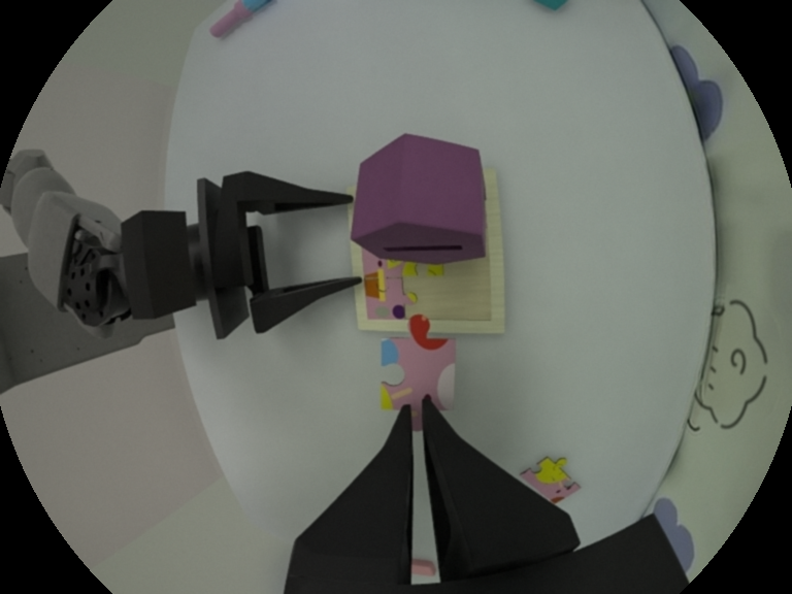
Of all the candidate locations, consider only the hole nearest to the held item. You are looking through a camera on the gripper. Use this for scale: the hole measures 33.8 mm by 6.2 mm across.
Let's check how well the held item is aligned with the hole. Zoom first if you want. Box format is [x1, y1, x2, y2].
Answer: [250, 210, 530, 490]
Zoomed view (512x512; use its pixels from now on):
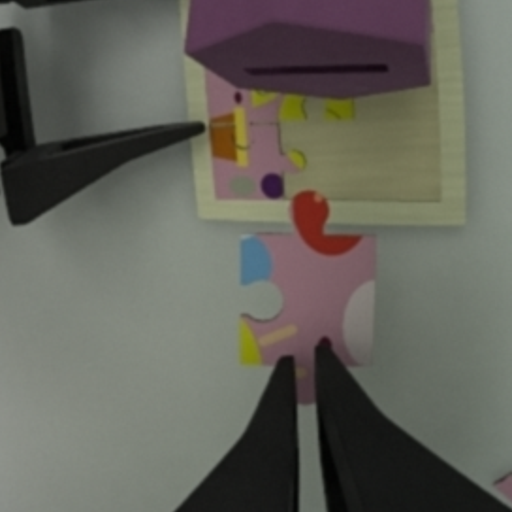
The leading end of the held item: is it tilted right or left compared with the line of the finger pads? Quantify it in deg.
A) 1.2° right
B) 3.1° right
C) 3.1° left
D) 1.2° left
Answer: B
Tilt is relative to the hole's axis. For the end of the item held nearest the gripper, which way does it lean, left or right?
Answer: right
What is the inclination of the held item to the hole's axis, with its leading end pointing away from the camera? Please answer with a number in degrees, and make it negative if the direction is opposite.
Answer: -3.3
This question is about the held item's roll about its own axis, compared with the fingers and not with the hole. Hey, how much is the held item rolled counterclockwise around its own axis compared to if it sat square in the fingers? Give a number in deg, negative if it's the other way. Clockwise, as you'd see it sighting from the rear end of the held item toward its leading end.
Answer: 0.6
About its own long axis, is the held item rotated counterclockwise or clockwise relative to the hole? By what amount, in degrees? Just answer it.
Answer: 17.5° clockwise
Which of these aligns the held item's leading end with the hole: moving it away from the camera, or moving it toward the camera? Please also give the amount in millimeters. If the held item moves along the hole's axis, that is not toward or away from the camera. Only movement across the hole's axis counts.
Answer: 3 mm away
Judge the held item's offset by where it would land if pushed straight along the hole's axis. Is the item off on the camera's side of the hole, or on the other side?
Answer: the camera's side
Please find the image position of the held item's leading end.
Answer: (308,189)
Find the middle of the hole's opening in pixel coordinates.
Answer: (314,69)
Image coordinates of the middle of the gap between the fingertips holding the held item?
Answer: (304,371)
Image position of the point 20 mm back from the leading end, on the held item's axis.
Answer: (308,282)
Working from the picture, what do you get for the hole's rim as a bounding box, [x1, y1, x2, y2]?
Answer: [242, 64, 389, 75]
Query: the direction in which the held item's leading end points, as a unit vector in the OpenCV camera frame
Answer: [0.00, -1.00, 0.07]
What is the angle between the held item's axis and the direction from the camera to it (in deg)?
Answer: 89.7
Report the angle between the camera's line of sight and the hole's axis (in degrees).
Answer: 73.1
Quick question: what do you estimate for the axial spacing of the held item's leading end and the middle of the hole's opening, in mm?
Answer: 28
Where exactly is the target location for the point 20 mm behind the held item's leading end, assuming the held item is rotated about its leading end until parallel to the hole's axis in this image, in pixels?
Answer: (302,282)
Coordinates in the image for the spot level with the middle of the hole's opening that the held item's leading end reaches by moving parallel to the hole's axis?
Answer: (315,65)
